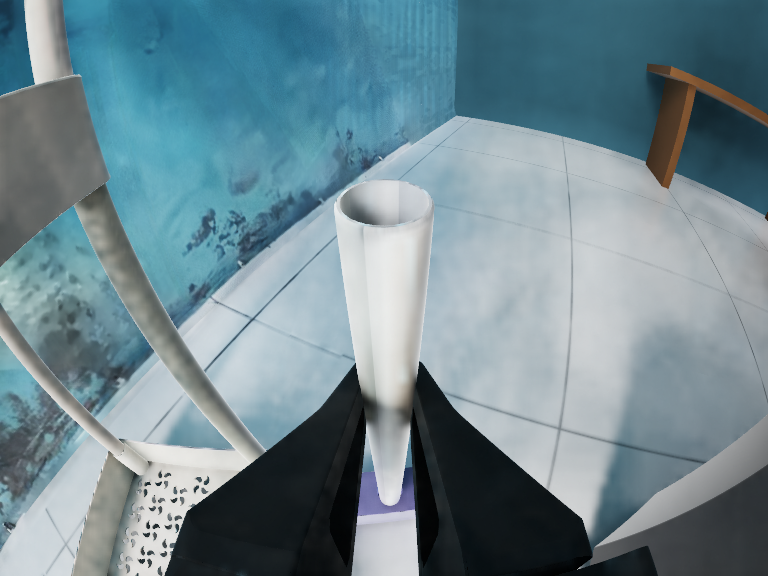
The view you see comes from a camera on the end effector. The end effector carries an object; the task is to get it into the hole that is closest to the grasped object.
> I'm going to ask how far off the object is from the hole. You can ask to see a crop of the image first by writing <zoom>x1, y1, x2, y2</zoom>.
<zoom>330, 440, 430, 540</zoom>
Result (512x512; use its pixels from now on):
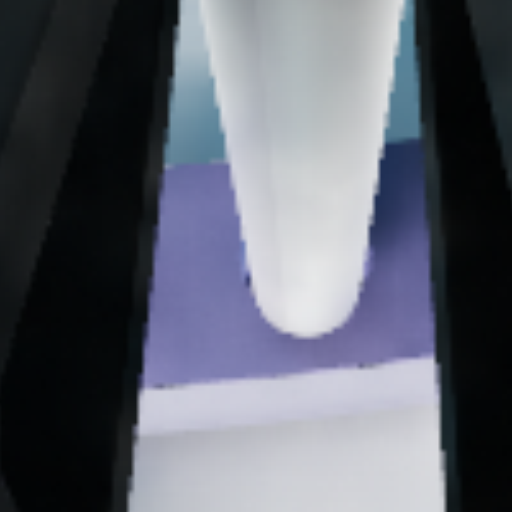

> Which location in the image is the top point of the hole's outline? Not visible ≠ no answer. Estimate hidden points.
(304, 196)

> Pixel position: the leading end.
(306, 287)

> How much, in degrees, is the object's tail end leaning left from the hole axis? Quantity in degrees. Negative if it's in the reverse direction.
0

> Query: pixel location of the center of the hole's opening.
(305, 256)

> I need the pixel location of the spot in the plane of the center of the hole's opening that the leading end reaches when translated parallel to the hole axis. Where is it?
(306, 288)

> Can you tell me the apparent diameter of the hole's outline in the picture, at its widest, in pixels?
131

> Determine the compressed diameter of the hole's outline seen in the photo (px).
119

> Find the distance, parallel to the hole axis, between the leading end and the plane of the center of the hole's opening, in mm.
Hard to tell when looking along the axis: probably 0 to 6 mm. A look from the side would help.

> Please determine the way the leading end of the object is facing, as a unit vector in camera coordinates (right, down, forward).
[0.02, 0.70, 0.71]

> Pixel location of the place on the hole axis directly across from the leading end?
(305, 254)

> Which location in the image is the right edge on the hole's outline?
(371, 254)

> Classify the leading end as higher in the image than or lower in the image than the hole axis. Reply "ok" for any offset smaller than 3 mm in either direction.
Lower

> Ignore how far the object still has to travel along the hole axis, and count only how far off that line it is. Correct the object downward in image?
No

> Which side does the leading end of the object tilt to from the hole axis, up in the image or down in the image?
Up

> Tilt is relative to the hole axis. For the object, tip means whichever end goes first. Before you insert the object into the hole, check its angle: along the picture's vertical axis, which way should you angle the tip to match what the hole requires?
Down

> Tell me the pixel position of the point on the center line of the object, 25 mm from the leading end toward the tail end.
(306, 259)

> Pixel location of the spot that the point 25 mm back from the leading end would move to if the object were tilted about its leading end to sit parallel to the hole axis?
(305, 247)
